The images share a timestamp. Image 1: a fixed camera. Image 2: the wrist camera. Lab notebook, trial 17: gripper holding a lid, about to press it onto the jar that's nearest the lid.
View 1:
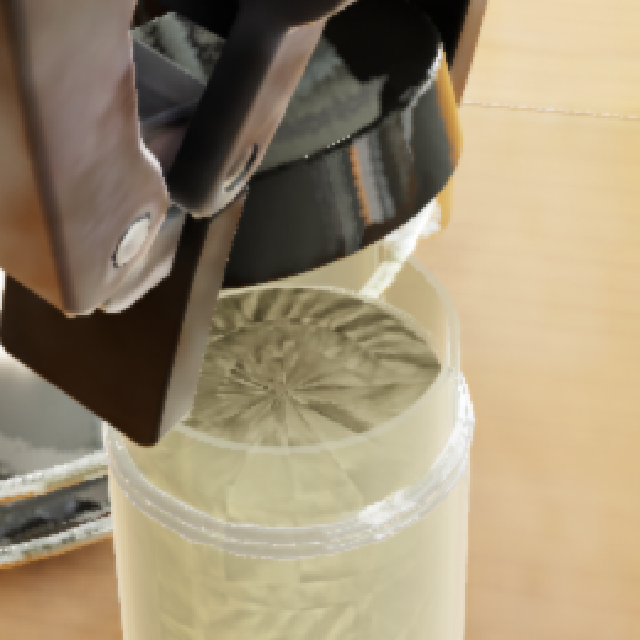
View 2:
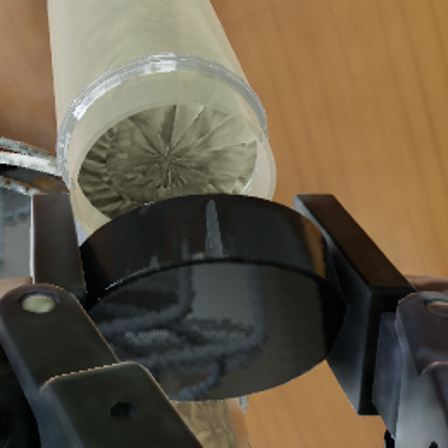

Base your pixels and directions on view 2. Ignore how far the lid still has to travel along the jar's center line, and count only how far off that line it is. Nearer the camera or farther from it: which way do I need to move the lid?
Nearer the camera.
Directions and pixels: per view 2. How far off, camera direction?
2.2 mm too far from the camera.
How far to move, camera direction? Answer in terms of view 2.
2.2 mm toward the camera.
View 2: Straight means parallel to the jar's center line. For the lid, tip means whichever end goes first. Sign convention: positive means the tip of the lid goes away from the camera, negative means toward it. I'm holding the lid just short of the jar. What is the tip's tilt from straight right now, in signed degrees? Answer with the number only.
-14
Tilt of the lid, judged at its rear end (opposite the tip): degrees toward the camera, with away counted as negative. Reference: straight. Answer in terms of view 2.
-14°
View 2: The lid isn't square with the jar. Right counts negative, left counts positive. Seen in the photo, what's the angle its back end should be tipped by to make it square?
-4°
